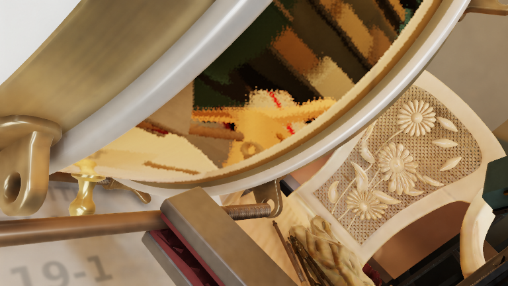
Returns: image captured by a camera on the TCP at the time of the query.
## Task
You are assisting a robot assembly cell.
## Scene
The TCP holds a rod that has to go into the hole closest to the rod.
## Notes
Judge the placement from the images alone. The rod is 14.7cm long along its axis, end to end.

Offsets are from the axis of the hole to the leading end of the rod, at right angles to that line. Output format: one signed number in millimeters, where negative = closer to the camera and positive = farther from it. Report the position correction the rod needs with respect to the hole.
6.1
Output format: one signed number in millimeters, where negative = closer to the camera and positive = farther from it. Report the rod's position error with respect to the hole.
-6.1
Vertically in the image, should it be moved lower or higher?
Higher
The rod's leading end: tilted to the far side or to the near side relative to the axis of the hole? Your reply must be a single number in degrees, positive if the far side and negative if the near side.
-13.3
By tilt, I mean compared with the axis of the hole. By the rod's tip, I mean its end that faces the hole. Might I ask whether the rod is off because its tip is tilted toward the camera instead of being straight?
Yes
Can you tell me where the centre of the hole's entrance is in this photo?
[268, 205]
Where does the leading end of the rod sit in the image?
[267, 209]
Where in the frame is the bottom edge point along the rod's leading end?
[267, 217]
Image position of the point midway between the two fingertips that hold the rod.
[172, 214]
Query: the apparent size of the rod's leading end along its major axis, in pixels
14 px
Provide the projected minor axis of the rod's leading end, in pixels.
10 px
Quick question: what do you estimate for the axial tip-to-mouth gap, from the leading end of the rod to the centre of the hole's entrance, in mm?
12.0 mm
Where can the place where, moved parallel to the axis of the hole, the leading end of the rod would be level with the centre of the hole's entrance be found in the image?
[279, 210]
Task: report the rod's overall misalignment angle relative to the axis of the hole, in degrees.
14.5°
